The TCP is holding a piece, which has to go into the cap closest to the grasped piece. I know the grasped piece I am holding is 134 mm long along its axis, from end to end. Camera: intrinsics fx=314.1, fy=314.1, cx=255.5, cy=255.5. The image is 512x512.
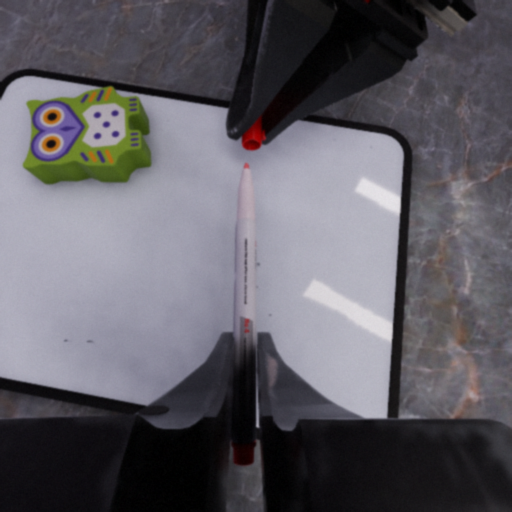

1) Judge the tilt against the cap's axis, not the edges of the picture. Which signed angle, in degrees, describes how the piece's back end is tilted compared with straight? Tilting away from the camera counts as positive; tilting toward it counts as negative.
-2°
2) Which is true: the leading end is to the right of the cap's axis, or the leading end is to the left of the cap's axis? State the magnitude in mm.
left, 2.7 mm
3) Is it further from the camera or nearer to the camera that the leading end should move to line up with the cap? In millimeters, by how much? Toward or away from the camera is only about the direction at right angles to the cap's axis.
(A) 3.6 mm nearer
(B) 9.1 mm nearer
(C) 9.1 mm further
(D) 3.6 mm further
D
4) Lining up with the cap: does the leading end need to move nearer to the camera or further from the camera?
further
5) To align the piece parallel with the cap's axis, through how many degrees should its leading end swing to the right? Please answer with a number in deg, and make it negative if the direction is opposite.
0
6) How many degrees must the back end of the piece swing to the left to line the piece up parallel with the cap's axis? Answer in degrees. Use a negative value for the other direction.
0
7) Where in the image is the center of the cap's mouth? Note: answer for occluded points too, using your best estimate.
(251, 145)
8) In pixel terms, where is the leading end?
(246, 163)
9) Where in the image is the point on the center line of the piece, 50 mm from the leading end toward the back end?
(245, 256)
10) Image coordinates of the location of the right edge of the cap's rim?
(260, 145)
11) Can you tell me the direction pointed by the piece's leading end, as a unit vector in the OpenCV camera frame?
[0.00, -0.96, 0.29]
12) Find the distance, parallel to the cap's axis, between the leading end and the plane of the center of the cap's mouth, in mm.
13.0 mm
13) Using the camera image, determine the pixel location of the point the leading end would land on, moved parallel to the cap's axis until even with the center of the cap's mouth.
(246, 140)
